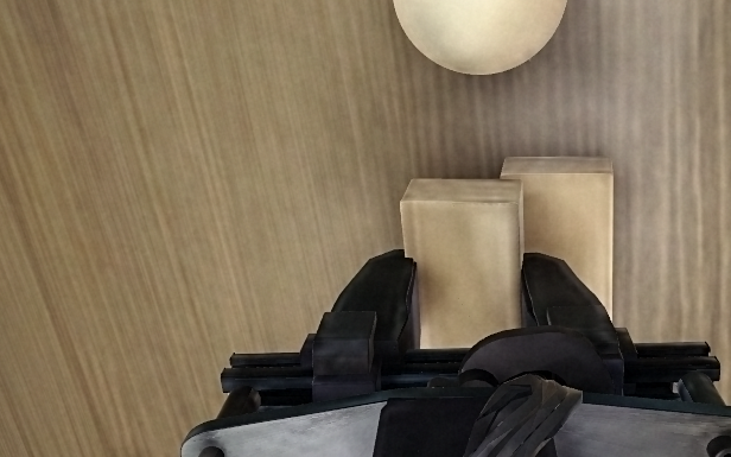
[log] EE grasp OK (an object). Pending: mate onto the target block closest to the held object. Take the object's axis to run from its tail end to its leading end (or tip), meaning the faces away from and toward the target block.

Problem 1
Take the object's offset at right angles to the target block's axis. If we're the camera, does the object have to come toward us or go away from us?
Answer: away from us
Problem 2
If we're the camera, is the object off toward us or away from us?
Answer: toward us
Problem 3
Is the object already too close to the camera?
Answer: Yes
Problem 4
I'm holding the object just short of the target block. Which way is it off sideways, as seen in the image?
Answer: Left.
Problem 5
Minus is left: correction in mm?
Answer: 25.8 mm
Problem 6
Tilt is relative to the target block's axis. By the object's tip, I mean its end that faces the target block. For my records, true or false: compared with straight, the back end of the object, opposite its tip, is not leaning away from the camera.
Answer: False
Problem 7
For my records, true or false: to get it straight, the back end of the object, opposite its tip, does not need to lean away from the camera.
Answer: True
